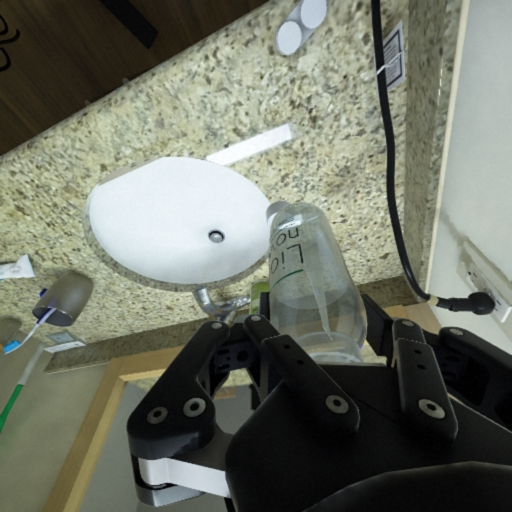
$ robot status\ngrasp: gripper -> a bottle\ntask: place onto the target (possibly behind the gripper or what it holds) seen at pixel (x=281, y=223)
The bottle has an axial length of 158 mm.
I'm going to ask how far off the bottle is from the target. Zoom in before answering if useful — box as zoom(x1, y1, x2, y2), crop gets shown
zoom(200, 110, 410, 320)
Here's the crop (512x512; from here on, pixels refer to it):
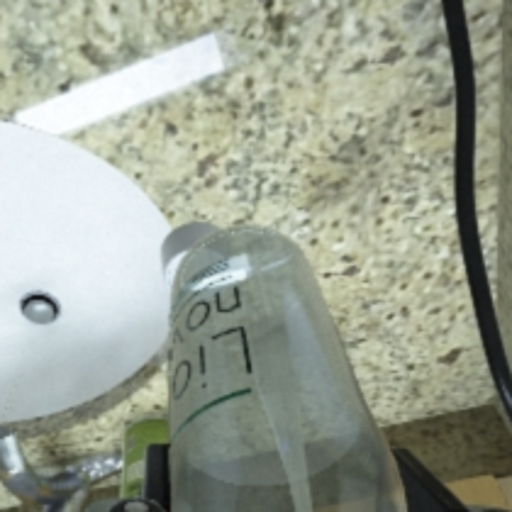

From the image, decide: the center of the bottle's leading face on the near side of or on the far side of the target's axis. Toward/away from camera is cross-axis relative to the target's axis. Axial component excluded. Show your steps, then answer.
Leading end at (240, 285), target at (198, 276)
Gap along the axis ≈ 36.7 mm
Pushed straight on, it lands at (231, 235)
Its miss has a component of 35.4 px to the near side
Scale that way ≈ 1.8 px/mm
Offset = 35.4 / 1.8 = 19.7 mm
Answer: near side

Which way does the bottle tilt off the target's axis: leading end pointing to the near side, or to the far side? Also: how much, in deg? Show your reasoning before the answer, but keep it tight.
If it were straight, the bottle would be seen about 38° from end-on
It's seen about 32° from end-on
Its tail end leans 38 - 32 = 6° to the near side, so its leading end points to the far side
Answer: far side, 6°

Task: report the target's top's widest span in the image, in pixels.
70 px

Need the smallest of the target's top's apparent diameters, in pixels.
56 px

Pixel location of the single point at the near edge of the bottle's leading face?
(233, 223)

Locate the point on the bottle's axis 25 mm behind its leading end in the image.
(246, 320)

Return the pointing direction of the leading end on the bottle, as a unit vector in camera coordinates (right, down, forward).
[0.04, -0.62, 0.78]

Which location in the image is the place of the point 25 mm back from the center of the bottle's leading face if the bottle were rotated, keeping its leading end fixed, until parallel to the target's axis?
(247, 325)

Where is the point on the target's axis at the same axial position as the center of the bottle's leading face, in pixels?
(203, 327)
